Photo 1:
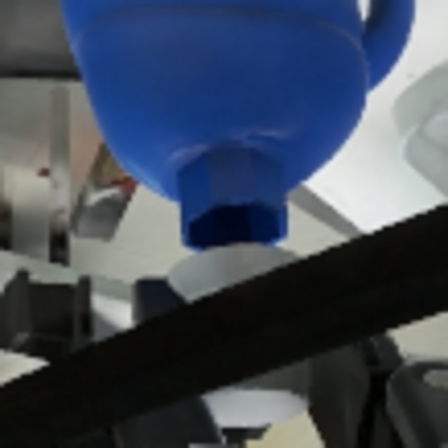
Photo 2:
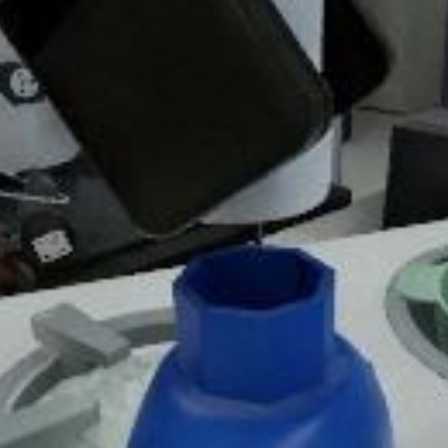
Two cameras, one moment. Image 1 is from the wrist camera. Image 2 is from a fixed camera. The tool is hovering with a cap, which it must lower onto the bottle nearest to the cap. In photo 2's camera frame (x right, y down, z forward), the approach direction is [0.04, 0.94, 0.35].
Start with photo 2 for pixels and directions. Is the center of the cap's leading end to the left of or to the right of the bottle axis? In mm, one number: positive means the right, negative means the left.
-3.7
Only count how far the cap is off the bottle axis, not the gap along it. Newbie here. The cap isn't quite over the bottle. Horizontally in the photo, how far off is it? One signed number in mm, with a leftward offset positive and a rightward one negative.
+3.7 mm
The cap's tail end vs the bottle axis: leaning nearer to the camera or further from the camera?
Nearer
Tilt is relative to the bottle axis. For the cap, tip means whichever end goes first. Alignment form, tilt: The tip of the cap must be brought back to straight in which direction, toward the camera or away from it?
The tip must be brought back 3° toward the camera.
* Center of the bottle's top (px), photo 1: (234, 230)
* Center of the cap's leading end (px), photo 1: (239, 276)
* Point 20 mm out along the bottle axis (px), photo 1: (243, 329)
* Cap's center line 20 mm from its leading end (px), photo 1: (249, 389)
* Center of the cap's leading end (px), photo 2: (219, 180)
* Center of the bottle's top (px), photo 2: (254, 276)
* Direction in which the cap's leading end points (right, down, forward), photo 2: [-0.06, 0.92, 0.39]
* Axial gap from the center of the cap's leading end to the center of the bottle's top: 12.1 mm
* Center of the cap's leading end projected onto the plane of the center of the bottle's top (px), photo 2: (224, 273)
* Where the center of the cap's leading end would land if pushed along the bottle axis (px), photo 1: (234, 217)
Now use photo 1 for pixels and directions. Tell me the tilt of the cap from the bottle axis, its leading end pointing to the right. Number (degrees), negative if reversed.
+1
